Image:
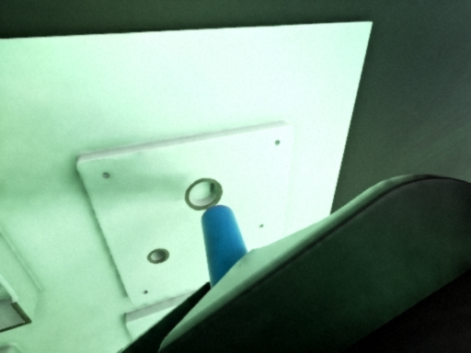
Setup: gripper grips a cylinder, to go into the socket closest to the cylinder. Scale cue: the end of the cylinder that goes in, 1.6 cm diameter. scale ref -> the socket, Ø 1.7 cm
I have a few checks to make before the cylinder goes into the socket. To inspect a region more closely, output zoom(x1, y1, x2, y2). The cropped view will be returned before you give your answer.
zoom(150, 160, 310, 320)
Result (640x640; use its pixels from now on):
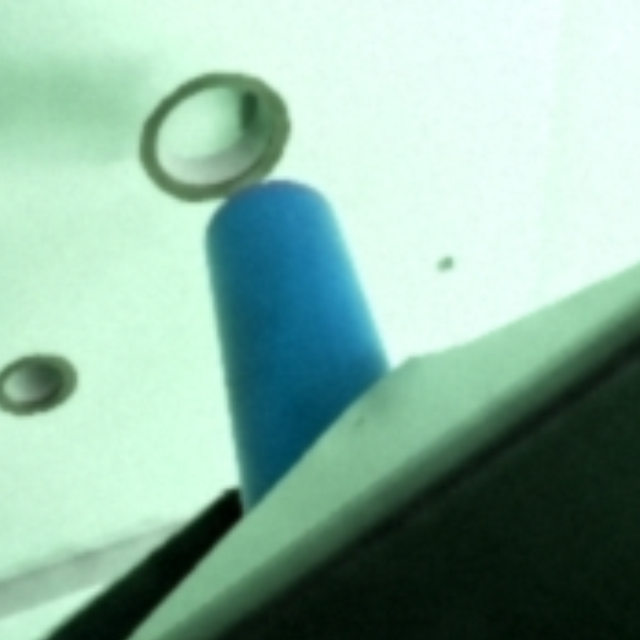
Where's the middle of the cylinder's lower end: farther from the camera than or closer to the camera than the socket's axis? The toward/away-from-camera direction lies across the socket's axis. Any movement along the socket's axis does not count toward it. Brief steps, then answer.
Leading end at (271, 236), socket at (216, 138)
Gap along the axis ≈ 28.1 mm
Pushed straight in, it lands at (210, 109)
Its miss has a component of 28.7 px closer to the camera
Scale that way ≈ 5.71 px/mm
Offset = 28.7 / 5.71 = 5.0 mm
Answer: closer
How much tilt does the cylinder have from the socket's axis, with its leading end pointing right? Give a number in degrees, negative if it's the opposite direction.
6
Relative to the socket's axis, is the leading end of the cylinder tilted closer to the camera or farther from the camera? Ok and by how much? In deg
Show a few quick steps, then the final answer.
If it were straight, the cylinder would be seen about 44° from end-on
It's seen about 35° from end-on
Its rear end leans 44 - 35 = 9° closer to the camera, so its leading end points farther from the camera
Answer: 9° farther
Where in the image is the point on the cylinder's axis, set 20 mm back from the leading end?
(300, 346)
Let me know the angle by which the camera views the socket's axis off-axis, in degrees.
38
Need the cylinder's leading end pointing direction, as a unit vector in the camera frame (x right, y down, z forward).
[-0.20, -0.42, 0.89]
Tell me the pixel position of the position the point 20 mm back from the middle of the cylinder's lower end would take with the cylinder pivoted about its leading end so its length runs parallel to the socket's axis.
(330, 357)
